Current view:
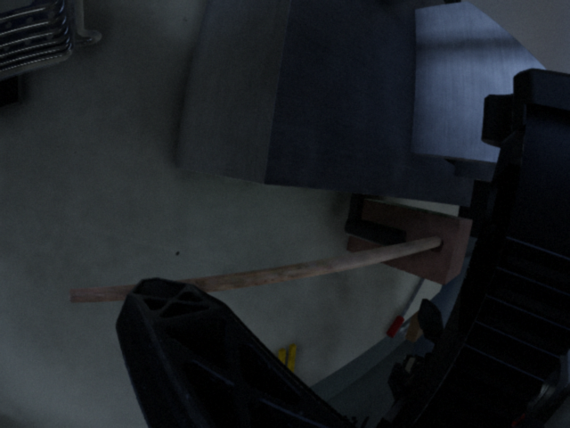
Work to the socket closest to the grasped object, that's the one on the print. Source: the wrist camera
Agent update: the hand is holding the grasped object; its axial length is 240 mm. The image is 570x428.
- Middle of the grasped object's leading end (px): (436, 241)
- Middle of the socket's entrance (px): (436, 244)
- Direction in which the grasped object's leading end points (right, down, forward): [0.82, -0.01, 0.57]
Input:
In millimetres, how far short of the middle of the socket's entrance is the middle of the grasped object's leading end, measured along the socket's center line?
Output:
Can't tell exactly at this size: roughly 0 to 13 mm. A closer look would settle it.
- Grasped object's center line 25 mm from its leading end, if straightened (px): (427, 243)
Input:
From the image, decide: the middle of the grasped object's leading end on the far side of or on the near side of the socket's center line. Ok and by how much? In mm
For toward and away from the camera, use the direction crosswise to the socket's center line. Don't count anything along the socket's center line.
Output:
2.9 mm to the near side
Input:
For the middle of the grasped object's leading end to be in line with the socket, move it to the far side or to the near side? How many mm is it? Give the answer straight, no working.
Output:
2.9 mm to the far side
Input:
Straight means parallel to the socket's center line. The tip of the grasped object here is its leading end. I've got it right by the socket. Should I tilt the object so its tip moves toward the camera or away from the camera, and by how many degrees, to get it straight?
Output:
Tip away from the camera, 5°
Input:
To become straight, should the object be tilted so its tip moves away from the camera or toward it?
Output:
It should be tilted so its tip moves away from the camera.
